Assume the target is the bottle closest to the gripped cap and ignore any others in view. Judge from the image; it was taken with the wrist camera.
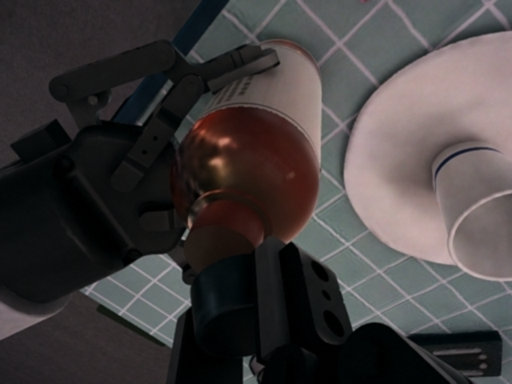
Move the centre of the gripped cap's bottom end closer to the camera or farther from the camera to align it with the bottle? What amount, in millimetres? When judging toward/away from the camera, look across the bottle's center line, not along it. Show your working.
Leading end at [239, 285], bottle at [220, 255]
Gap along the axis ≈ 7.6 mm
Pushed straight on, it lands at [243, 268]
Its miss has a component of 5.4 px farther from the camera
Scale that way ≈ 2.17 px/mm
Offset = 5.4 / 2.17 = 2.5 mm
Final answer: 2.5 mm closer

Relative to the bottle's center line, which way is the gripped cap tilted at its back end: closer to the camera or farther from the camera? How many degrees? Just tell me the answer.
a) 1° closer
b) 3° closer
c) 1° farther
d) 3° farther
d

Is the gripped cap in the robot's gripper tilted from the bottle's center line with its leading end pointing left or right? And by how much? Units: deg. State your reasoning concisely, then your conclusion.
Leading end at [239, 285]
10 mm back along its center line: [245, 313]
If it were straight, that would be at [232, 311]
The difference has a component of 13.0 px right
At about 3.41 px/mm, that's 13.0 / 3.41 = 3.8 mm
Its back end leans asin(3.8 / 10) = 22° that way, so its leading end points left
Final answer: 22° left
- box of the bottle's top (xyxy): [183, 225, 257, 282]
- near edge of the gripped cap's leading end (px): [250, 252]
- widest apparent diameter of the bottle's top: 76 px
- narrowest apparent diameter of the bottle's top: 54 px
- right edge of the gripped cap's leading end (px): [284, 283]
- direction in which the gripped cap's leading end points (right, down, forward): [-0.21, -0.64, 0.74]
